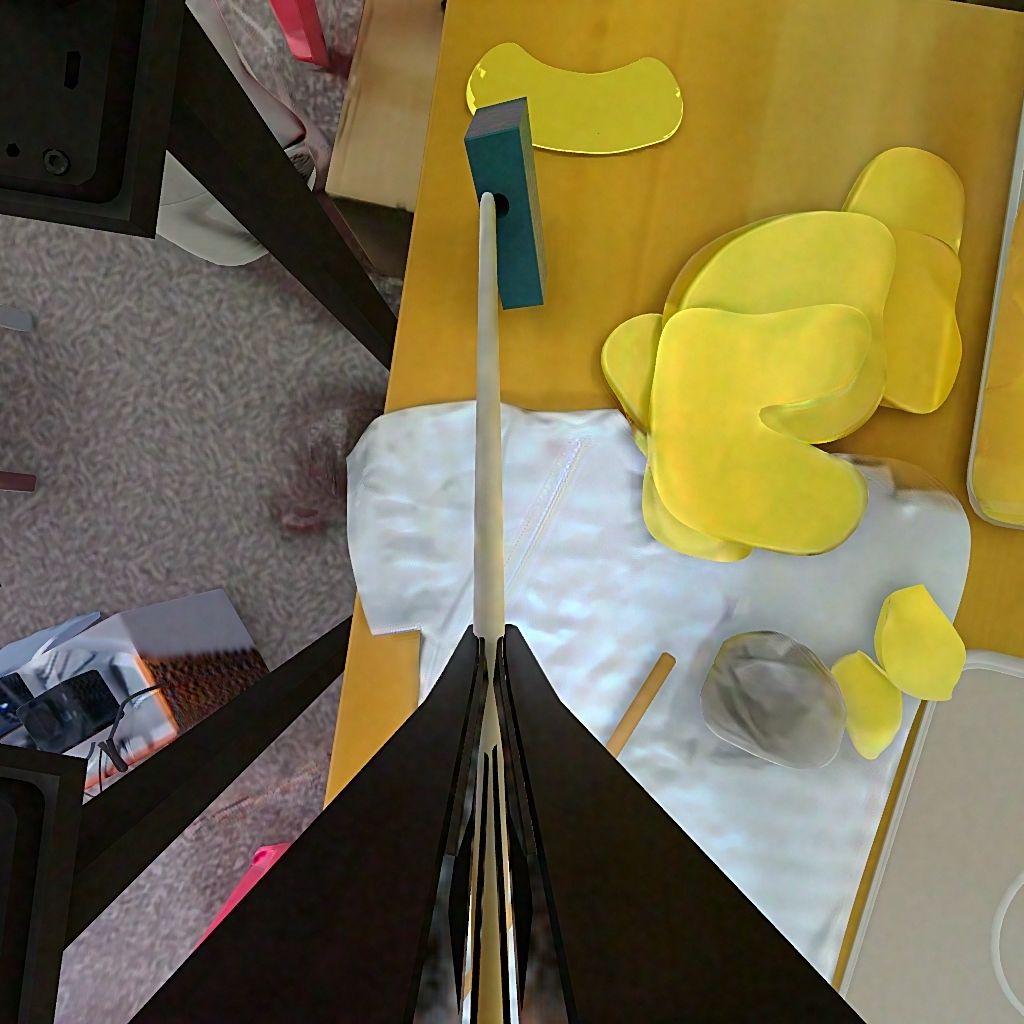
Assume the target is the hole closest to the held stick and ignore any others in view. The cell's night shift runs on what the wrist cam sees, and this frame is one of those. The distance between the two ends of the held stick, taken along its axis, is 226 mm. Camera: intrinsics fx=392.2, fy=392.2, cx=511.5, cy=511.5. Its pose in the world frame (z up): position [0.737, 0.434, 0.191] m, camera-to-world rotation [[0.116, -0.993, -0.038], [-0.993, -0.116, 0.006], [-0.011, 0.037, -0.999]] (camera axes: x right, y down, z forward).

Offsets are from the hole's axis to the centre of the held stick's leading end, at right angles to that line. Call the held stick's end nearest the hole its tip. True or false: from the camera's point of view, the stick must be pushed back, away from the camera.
True

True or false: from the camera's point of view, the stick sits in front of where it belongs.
True

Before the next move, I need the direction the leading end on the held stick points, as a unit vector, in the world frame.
[0.94, 0.13, -0.31]

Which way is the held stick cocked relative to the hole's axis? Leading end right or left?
left

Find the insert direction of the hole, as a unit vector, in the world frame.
[0.85, 0.00, -0.53]

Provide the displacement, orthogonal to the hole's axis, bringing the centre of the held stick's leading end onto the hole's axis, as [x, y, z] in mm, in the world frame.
[-2.7, -3.0, -4.3]

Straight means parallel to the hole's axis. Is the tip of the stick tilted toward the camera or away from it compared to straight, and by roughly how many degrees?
Toward the camera, 11.0°

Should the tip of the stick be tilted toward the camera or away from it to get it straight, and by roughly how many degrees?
Away from the camera, 11.0°

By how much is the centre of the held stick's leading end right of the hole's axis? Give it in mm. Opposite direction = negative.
-4.3

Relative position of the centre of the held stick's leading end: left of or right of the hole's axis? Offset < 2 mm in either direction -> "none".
left

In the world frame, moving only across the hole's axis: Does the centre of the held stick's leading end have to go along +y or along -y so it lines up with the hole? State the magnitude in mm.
-y, 3.0 mm
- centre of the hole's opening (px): (498, 206)
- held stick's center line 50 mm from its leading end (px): (488, 321)
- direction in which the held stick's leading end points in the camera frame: [-0.02, -0.96, 0.27]
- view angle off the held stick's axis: 35.3°
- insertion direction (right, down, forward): [0.10, -0.86, 0.50]
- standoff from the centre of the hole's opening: 6.4 mm
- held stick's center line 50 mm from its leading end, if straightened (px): (462, 282)
